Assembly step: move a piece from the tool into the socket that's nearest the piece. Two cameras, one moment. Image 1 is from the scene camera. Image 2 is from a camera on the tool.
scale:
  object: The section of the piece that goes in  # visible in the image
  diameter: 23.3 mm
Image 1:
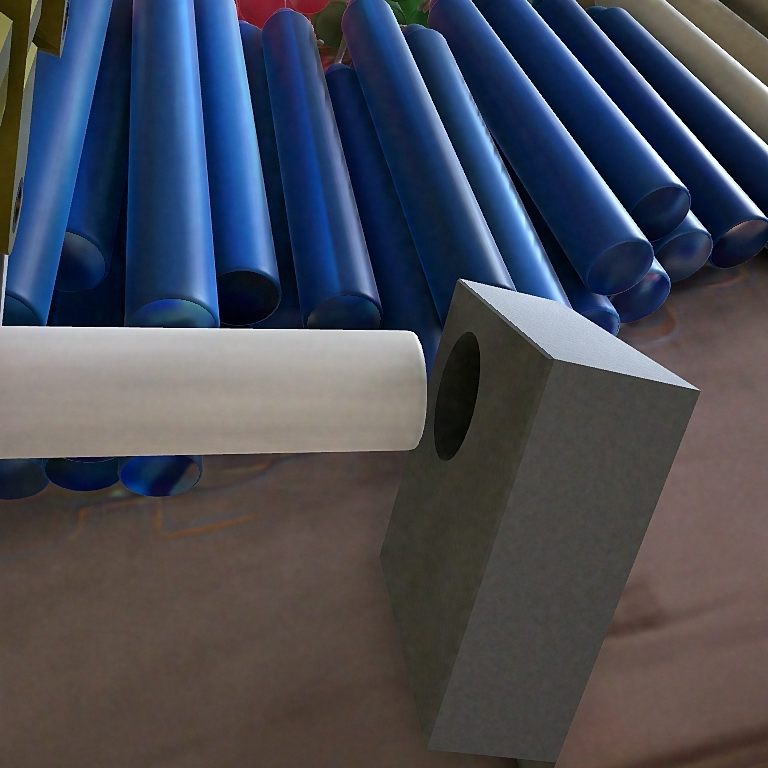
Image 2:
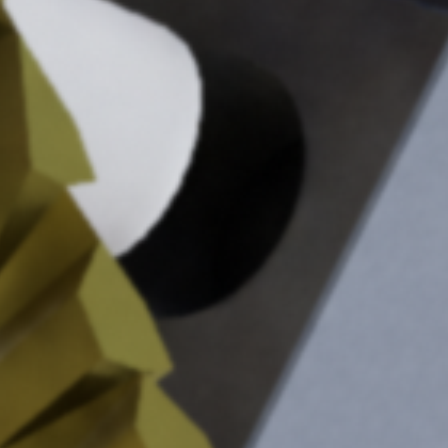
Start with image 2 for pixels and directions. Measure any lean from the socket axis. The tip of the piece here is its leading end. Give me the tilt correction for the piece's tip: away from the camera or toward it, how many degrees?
Away from the camera, 10.7°

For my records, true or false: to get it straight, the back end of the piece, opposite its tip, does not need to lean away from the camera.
True
